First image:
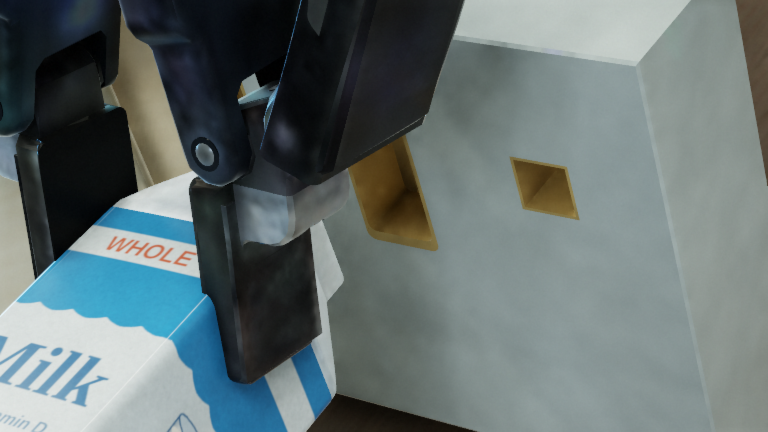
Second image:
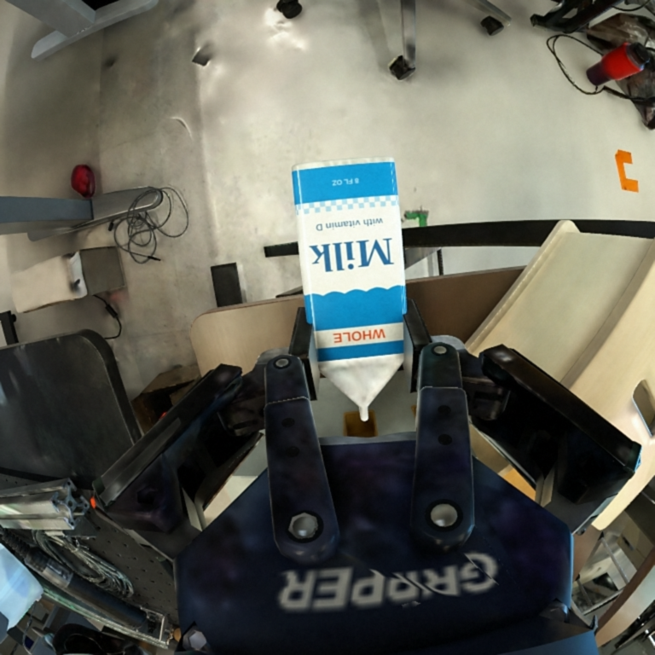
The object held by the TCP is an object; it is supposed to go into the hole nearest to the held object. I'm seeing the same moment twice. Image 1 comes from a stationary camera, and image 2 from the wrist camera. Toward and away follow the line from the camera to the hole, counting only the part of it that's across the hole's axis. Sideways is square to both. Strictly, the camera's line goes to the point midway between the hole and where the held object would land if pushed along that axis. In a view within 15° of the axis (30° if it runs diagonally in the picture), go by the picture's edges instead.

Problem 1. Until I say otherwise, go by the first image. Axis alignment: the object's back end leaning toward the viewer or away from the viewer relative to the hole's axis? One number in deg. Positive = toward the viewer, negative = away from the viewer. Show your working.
Leading end at [313, 204]
50 mm back along its center line: [152, 378]
If it were straight, that would be at [153, 375]
The difference has a component of 2.7 px away from the viewer
At about 2.78 px/mm, that's 2.7 / 2.78 = 1.0 mm
Its back end leans asin(1.0 / 50) = 1° that way, so its leading end points toward the viewer
=> -1
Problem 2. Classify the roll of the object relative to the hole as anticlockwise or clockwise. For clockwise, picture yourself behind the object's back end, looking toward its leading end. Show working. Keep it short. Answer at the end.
Across its leading end, its midline runs from [283, 125] to [341, 279]
Matched to the hole, that would run from [286, 126] to [338, 278]
So it's rolled about 2° anticlockwise
=> anticlockwise
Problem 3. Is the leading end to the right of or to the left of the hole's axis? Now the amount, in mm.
2.8 mm left
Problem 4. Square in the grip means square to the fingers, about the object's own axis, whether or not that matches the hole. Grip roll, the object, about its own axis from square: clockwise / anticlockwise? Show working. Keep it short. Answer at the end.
Across its leading end, its midline runs from [283, 125] to [341, 279]
Square in the fingers, that would run from [286, 126] to [338, 278]
So it's rolled about 2° anticlockwise
=> anticlockwise
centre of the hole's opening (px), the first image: [377, 156]
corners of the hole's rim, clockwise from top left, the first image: [319, 67], [385, 77], [433, 243], [370, 229]
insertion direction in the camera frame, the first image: [0.54, -0.60, 0.59]
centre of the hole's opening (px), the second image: [360, 432]
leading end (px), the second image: [361, 402]
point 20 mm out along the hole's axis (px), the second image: [357, 398]
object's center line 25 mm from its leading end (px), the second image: [357, 353]
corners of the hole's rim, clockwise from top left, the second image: [345, 414], [373, 411], [378, 454], [344, 457]
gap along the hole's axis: 18.8 mm
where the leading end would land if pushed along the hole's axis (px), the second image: [364, 434]
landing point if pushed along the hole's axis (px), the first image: [367, 146]
